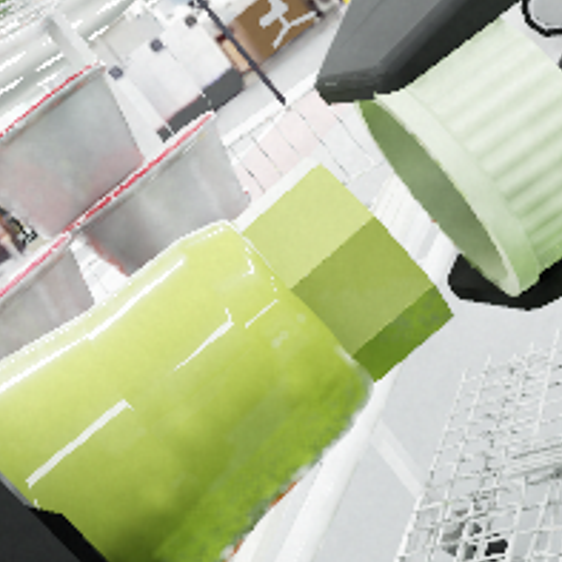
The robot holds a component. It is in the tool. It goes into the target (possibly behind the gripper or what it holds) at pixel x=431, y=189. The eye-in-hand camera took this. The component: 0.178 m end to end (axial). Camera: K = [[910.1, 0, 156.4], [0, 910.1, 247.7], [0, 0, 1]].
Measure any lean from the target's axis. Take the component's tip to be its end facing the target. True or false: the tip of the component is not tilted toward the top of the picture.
False
